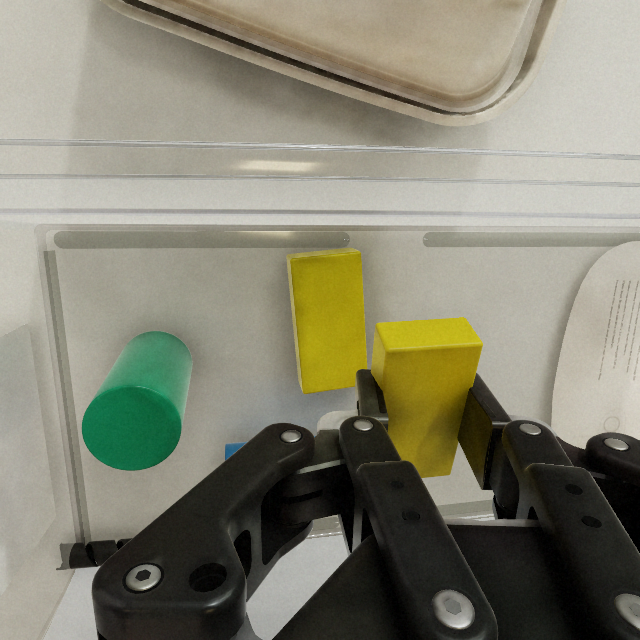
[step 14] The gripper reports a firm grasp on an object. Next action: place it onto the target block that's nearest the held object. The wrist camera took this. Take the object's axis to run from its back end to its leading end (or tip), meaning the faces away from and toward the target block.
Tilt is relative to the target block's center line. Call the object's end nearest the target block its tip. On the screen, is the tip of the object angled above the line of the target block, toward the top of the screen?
Yes
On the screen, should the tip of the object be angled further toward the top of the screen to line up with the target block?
No
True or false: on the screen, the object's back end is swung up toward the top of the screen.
False
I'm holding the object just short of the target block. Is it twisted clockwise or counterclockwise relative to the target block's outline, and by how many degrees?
Clockwise, 2 degrees.
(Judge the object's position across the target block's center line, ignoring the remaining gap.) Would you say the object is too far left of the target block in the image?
No
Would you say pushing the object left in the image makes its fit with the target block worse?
No
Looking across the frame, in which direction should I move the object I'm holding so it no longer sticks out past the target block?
To the left.
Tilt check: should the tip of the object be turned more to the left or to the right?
left
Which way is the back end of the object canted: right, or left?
It's canted left.
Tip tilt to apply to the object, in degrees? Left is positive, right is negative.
+3°
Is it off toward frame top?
No
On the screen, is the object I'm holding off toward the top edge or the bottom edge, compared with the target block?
bottom
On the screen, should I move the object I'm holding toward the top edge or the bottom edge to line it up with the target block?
top
